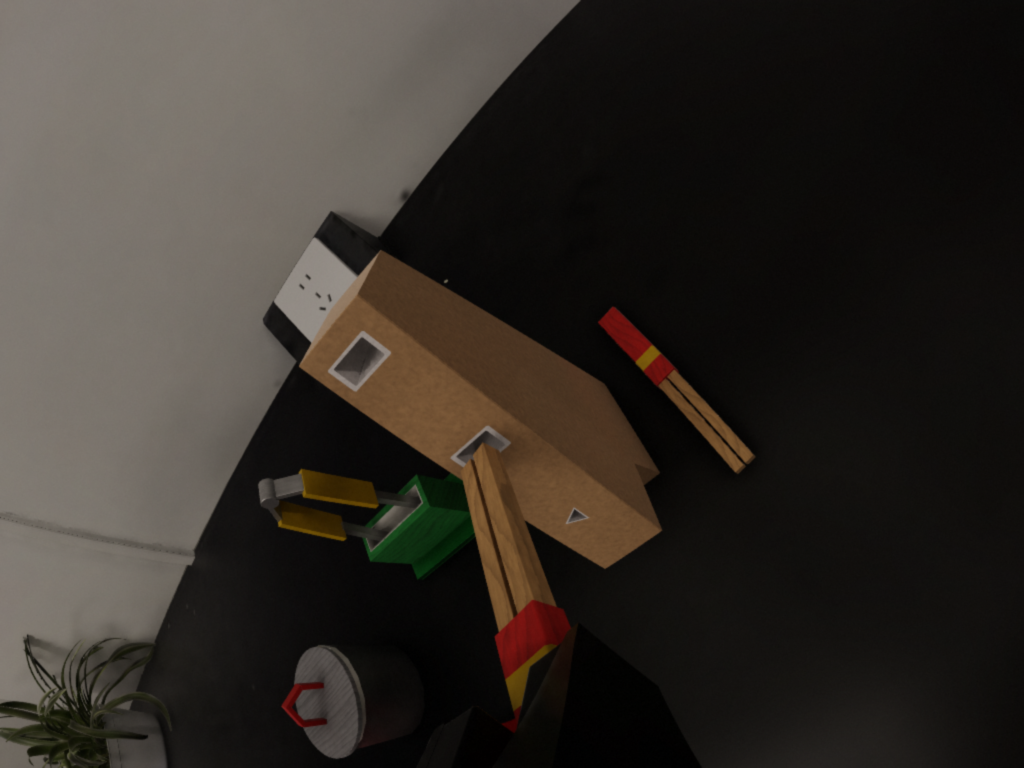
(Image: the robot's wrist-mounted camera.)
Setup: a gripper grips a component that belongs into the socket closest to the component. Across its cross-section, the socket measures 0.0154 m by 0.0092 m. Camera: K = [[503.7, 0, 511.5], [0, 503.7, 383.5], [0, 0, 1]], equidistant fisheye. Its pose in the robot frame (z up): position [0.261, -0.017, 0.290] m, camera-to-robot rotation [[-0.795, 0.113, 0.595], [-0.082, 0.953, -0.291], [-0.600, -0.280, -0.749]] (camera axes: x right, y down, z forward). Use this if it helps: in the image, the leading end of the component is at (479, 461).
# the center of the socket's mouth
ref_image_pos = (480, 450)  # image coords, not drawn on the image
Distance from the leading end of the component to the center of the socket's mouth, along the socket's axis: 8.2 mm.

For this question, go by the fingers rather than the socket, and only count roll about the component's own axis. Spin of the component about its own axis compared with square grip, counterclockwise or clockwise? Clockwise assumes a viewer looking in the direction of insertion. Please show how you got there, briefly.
Across its leading end, its midline runs from (468, 475) to (491, 446)
Square in the fingers, that would run from (466, 474) to (493, 447)
So it's rolled about 7° counterclockwise
=> Counterclockwise

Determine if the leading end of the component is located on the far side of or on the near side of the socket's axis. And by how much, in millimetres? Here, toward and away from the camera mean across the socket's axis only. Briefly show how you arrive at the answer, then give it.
Leading end at (479, 461), socket at (480, 450)
Gap along the axis ≈ 8.2 mm
Pushed straight in, it lands at (479, 445)
Its miss has a component of 5.0 px to the near side
Scale that way ≈ 2.27 px/mm
Offset = 5.0 / 2.27 = 2.2 mm
=> 2.2 mm to the near side

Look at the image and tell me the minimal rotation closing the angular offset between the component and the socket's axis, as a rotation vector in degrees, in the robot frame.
[-2, 4, -9]

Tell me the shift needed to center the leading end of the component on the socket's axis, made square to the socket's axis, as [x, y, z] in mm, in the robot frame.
[0.6, 1.4, -1.6]

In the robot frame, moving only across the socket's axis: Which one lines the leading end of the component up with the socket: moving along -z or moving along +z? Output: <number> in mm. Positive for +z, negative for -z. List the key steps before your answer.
Move right ≈ 0.4 mm, along [-0.76, -0.15, -0.64]
Move to the far side ≈ 2.2 mm, along [0.40, 0.66, -0.63]
z: 0.4 × -0.64 + 2.2 × -0.63 = -1.6 mm
=> -1.6

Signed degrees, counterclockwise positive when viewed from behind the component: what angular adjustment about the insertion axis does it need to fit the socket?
-7

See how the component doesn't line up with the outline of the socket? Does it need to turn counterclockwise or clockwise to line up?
clockwise

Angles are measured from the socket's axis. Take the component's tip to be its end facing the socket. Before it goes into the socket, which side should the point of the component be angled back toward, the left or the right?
It should be angled back toward the right.

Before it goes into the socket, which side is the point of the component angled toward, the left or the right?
It's angled toward the left.

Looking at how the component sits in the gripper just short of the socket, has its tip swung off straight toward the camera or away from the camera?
Its tip has swung 7° away from the camera.

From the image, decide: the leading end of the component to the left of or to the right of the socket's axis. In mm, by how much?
0.4 mm left

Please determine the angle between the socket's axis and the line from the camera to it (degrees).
39

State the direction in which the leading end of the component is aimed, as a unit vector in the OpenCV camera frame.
[-0.21, -0.41, 0.89]
